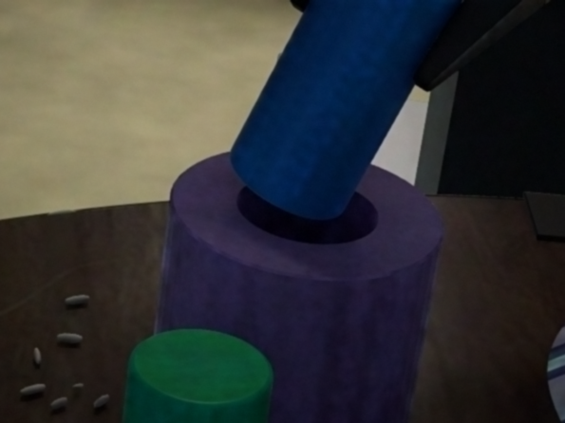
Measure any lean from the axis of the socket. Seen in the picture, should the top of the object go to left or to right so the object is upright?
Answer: left
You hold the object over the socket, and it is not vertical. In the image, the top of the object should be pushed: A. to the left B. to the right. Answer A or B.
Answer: A
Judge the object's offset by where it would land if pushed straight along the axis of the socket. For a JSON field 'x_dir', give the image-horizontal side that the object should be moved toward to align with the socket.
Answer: right
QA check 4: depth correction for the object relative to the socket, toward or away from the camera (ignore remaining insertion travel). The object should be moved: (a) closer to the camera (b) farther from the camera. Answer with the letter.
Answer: b
